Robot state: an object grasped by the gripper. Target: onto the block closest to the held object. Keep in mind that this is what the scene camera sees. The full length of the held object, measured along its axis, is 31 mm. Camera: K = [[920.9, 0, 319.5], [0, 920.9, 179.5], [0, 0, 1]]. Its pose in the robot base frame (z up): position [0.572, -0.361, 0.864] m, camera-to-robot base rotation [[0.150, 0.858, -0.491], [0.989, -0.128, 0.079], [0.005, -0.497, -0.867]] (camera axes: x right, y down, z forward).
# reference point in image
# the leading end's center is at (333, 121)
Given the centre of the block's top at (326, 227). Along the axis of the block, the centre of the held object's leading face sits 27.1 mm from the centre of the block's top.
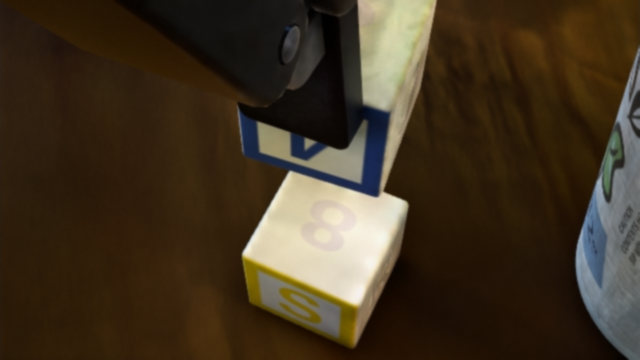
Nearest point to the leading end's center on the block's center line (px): (328, 167)

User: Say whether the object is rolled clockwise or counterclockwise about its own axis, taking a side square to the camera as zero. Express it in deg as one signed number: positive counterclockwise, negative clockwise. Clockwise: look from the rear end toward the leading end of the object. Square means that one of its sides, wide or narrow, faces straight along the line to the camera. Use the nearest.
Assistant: -17

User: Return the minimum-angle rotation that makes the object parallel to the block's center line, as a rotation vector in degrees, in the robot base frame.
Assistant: [0, 0, 0]
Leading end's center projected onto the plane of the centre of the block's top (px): (331, 184)
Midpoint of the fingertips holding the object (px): (342, 51)

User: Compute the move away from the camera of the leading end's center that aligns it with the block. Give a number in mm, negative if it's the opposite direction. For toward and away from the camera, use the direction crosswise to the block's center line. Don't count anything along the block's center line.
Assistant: -11

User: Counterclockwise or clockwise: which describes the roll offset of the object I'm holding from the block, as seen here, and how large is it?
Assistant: Counterclockwise, 6°.

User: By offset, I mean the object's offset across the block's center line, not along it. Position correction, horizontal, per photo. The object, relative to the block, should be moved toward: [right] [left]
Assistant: Left

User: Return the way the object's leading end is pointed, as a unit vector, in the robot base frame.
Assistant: [0.00, -0.01, -1.00]
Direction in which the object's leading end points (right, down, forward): [-0.01, 0.50, 0.86]
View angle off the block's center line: 27°
